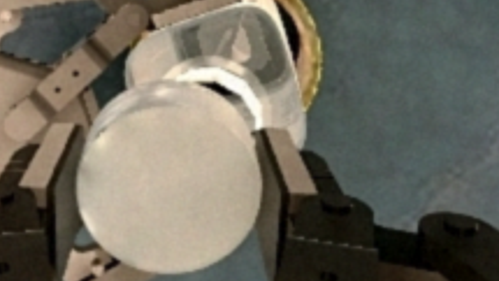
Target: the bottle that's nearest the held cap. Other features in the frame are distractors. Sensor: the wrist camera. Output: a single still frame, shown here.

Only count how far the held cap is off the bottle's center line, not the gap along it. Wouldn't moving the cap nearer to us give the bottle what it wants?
No
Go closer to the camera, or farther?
Farther.
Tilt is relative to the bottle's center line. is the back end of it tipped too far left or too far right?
right
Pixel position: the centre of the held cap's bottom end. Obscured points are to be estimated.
(169, 161)
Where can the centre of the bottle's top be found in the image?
(203, 133)
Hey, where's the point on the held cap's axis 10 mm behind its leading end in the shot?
(168, 178)
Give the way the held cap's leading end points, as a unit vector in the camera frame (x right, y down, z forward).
[0.03, -0.28, 0.96]
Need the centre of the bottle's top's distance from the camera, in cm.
20.3 cm
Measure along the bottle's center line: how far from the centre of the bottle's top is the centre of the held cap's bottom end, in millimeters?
41 mm
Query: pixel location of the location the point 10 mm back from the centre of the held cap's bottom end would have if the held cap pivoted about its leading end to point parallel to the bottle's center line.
(163, 174)
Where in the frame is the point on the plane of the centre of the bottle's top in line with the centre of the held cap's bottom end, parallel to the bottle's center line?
(188, 118)
